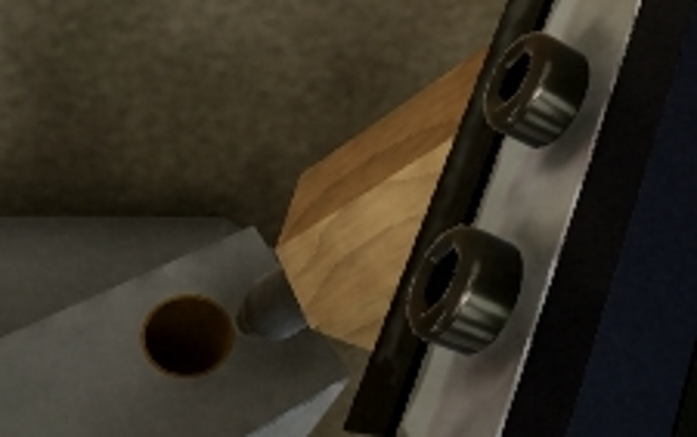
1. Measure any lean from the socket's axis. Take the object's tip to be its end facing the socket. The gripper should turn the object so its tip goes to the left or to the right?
So the tip goes to the right.
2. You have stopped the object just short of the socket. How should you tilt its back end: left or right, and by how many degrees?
Left, 14°
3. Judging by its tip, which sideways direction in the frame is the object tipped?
Left
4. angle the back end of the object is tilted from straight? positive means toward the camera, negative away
+7°
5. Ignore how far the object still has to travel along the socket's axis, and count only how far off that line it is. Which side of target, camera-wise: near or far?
Far.
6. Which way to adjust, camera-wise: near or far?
Near.
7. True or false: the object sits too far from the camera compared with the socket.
True
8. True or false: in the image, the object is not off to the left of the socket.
True
